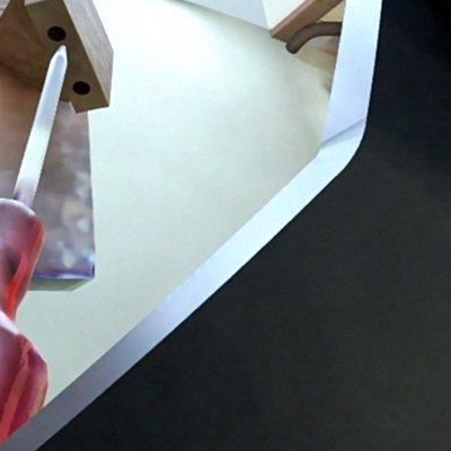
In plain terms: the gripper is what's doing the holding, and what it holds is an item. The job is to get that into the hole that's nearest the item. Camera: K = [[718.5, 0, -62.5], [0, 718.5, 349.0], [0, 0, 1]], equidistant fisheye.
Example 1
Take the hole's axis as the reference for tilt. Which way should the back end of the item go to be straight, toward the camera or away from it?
Away from the camera, by 7°.

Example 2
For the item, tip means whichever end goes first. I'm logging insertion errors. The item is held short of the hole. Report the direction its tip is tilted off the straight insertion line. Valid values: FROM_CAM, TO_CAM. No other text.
FROM_CAM

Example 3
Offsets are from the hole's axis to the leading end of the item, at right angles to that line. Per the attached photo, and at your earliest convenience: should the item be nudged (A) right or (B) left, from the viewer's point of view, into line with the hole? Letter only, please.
B

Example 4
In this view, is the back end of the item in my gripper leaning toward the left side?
Yes

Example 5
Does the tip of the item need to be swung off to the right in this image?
No.

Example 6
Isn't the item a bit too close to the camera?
No

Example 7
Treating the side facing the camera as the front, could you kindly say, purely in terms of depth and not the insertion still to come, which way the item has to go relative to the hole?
Toward the front
